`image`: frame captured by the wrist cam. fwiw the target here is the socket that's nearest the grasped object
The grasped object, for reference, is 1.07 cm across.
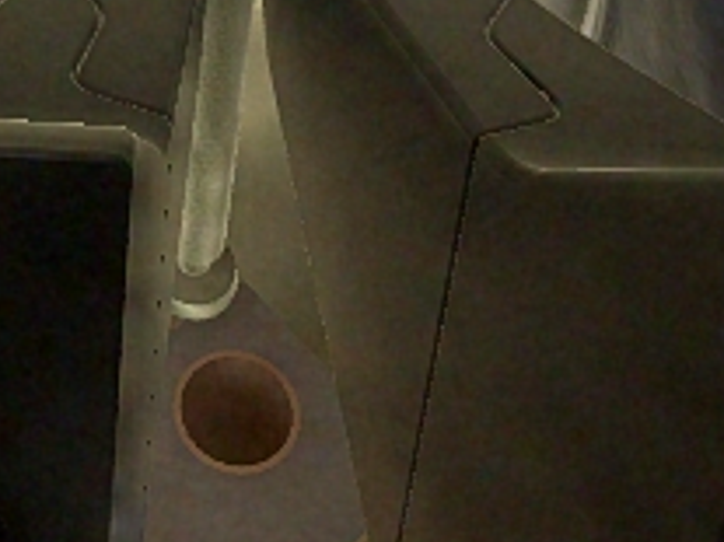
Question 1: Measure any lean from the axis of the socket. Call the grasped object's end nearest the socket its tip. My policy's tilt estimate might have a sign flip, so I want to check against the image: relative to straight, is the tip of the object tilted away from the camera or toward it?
The tip is tilted away from the camera.

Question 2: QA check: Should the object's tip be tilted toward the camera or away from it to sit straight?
The tip should be tilted 7° toward the camera.

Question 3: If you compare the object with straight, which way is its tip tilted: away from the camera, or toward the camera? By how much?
Away from the camera, 7 degrees

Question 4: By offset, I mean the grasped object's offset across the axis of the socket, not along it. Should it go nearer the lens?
No

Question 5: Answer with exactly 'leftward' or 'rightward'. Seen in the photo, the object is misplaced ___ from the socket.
leftward

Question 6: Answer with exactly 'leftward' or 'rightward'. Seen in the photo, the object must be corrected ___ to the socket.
rightward

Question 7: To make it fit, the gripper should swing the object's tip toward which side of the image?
Right
